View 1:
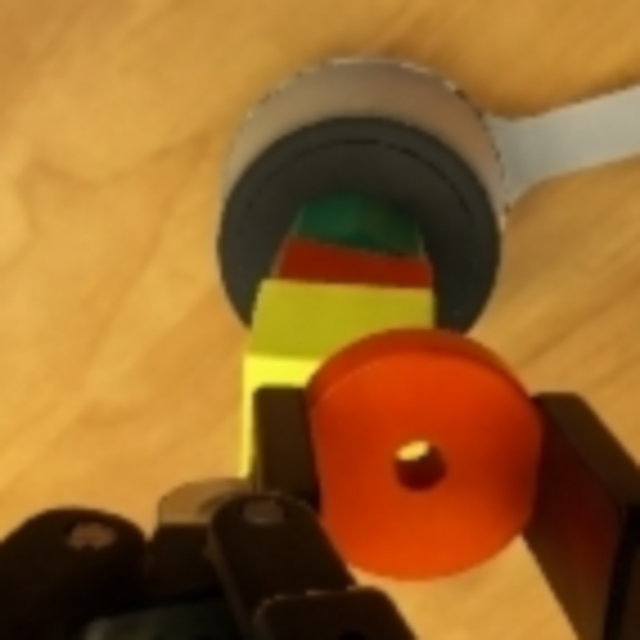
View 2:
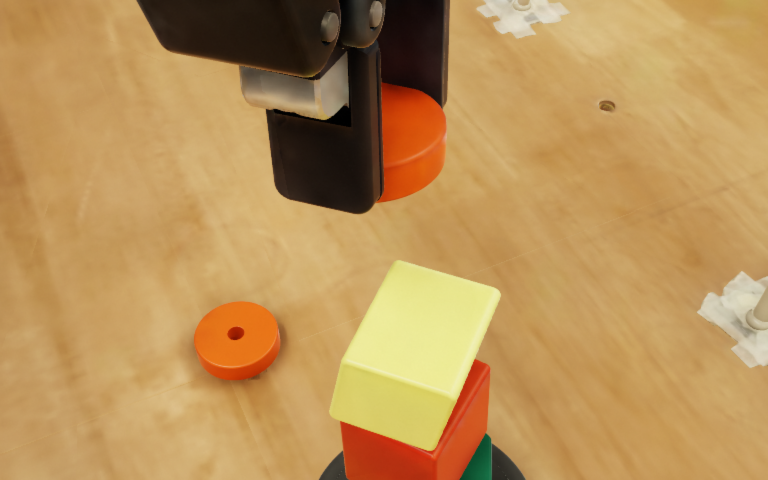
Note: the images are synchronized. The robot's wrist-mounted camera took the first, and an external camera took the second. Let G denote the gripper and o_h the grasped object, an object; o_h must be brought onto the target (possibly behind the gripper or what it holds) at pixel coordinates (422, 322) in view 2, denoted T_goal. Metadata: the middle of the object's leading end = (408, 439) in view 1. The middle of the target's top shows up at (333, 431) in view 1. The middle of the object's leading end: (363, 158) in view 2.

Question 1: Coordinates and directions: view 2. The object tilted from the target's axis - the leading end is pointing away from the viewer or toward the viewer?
Toward
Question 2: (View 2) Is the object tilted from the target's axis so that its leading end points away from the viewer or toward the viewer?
Toward
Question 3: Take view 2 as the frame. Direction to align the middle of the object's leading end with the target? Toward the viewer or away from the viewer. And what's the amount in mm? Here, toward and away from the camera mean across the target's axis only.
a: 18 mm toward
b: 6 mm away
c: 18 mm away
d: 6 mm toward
a
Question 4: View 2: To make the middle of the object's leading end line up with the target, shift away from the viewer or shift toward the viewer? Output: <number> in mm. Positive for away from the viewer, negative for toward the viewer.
-18
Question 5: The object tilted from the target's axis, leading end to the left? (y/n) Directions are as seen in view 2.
Yes
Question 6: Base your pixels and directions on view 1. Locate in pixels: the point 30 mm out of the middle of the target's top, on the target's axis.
(324, 515)
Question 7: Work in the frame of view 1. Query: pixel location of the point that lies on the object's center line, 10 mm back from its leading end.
(419, 470)
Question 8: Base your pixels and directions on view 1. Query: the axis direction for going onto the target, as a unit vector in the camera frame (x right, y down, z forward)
[0.18, -0.37, 0.91]
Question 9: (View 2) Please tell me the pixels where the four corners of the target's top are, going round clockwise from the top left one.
(394, 256), (500, 286), (454, 396), (339, 359)
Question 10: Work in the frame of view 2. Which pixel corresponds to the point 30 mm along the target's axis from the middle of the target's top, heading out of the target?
(421, 235)
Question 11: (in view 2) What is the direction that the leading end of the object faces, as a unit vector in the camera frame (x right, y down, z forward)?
[0.00, 0.78, 0.63]
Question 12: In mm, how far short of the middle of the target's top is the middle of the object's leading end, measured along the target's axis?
37 mm
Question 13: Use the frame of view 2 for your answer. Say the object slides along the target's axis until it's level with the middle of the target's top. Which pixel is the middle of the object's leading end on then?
(371, 266)
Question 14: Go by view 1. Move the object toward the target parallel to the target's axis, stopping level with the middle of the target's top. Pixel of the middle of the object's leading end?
(406, 344)
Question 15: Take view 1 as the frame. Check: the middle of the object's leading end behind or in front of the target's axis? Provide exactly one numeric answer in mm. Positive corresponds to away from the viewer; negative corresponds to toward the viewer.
-18
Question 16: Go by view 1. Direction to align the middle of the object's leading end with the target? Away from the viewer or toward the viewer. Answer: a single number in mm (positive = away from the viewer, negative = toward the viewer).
18
